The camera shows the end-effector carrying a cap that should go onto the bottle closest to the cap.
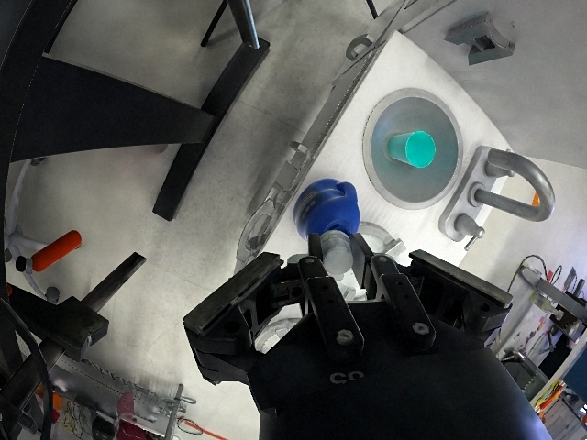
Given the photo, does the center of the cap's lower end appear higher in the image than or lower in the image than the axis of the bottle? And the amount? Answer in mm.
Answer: Higher, 6.1 mm
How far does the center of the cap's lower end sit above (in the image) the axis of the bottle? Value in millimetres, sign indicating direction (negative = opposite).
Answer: 6.1
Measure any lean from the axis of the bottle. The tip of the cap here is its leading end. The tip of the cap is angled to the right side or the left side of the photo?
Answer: It is angled to the right side.
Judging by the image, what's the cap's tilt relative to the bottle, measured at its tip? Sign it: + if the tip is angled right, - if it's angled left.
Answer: 5°
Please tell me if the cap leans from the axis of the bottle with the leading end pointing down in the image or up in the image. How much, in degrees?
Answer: Up, 1°
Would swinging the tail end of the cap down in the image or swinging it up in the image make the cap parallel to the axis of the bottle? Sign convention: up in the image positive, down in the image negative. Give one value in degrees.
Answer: 1
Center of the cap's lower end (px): [333, 246]
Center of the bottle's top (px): [340, 237]
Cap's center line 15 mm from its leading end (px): [336, 255]
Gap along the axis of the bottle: 31.3 mm
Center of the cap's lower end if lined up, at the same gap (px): [351, 253]
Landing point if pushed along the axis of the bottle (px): [323, 231]
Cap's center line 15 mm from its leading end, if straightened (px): [338, 255]
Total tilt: 5°
